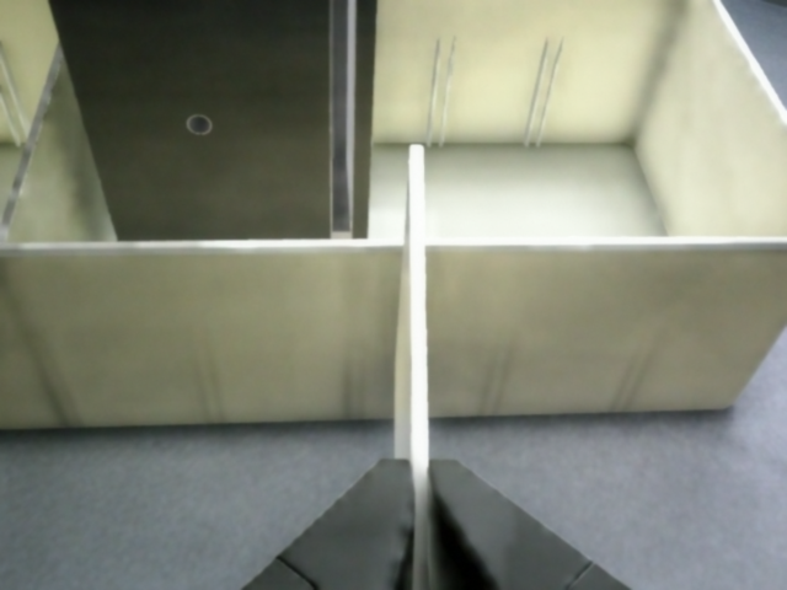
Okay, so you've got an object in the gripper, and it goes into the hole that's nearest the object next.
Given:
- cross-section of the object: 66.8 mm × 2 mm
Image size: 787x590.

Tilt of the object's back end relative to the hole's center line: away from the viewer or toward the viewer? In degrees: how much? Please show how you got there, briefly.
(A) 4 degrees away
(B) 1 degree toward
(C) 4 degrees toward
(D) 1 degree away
Leading end at (406, 270)
30 mm back along its center line: (406, 409)
If it were straight, that would be at (421, 402)
The difference has a component of 7.4 px away from the viewer
At about 3.17 px/mm, that's 7.4 / 3.17 = 2.3 mm
Its back end leans asin(2.3 / 30) = 4° that way, so its leading end points toward the viewer
So: A
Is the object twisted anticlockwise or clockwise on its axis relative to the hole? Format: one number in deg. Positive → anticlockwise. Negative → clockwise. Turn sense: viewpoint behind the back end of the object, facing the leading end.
1
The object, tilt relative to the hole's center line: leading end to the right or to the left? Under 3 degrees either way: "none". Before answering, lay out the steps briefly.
Leading end at (406, 270)
30 mm back along its center line: (406, 409)
If it were straight, that would be at (421, 402)
The difference has a component of 14.7 px to the left
At about 5.85 px/mm, that's 14.7 / 5.85 = 2.5 mm
Its back end leans asin(2.5 / 30) = 5° that way, so its leading end points to the right
So: Right
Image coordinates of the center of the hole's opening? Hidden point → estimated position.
(342, 124)
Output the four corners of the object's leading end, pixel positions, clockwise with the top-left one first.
(410, 144), (422, 145), (404, 360), (395, 360)
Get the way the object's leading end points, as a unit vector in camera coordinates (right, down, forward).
[0.01, -0.81, 0.58]
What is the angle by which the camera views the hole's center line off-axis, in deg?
38 degrees
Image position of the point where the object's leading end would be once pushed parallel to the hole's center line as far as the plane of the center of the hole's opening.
(390, 121)
